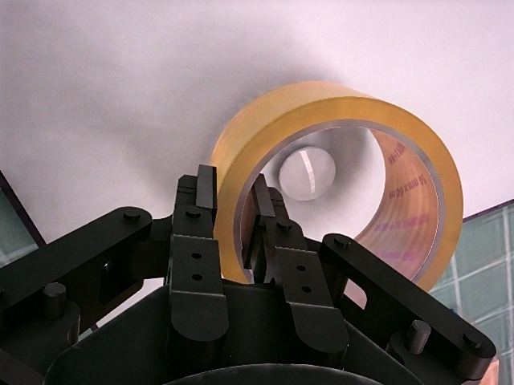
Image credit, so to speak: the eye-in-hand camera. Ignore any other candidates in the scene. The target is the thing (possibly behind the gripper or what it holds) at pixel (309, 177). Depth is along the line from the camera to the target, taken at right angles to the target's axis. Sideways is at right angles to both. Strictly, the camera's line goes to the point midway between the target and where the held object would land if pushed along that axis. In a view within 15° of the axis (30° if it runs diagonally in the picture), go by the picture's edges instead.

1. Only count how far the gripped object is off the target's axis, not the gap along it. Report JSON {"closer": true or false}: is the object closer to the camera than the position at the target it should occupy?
{"closer": true}

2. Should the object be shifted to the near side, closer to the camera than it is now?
No

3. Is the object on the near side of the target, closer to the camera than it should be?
Yes

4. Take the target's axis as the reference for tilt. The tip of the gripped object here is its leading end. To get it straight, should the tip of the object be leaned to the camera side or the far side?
Lean it 13° to the camera side.

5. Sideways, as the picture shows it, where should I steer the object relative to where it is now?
Further right

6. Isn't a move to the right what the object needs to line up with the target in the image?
Yes

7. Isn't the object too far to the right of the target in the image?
No
